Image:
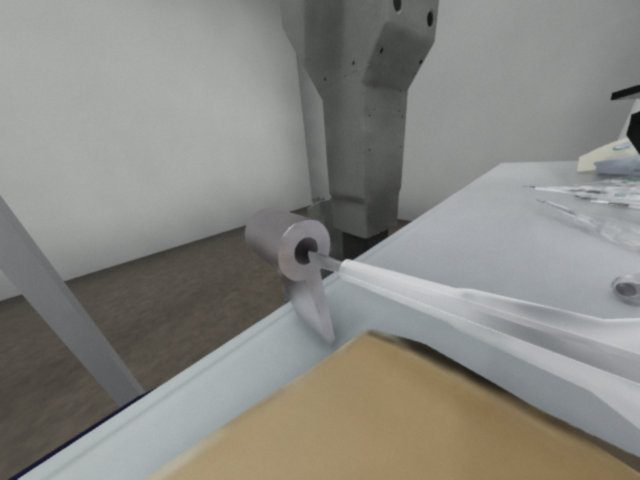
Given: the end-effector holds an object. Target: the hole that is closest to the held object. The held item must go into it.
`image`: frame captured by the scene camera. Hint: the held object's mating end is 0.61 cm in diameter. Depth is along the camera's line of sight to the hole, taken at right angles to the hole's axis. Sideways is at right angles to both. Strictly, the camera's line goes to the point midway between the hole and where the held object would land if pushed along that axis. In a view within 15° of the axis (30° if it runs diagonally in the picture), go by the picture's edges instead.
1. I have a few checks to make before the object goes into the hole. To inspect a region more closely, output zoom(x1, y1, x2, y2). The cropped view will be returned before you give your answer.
zoom(220, 130, 430, 340)
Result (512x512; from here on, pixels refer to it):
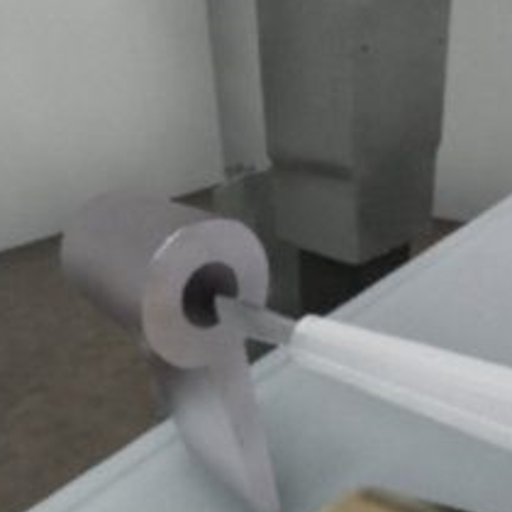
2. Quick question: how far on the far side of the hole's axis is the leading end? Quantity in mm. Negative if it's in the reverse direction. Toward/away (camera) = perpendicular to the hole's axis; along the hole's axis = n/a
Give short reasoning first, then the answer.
Leading end at (219, 309), hole at (211, 295)
Gap along the axis ≈ 13.0 mm
Pushed straight in, it lands at (171, 283)
Its miss has a component of 40.8 px closer to the camera
Scale that way ≈ 4.7 px/mm
Offset = 40.8 / 4.7 = 8.7 mm
Answer: -8.7
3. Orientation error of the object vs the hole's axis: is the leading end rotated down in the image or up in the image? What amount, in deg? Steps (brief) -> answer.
Leading end at (219, 309)
30 mm back along its center line: (413, 375)
If it were straight, that would be at (406, 409)
The difference has a component of 33.4 px up in the image
At about 10.57 px/mm, that's 33.4 / 10.57 = 3.2 mm
Its rear end leans asin(3.2 / 30) = 6° that way, so its leading end points down in the image
Answer: down, 6°
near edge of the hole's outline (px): (186, 282)
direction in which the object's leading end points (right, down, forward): [-0.65, -0.14, 0.75]
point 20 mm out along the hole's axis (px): (293, 336)
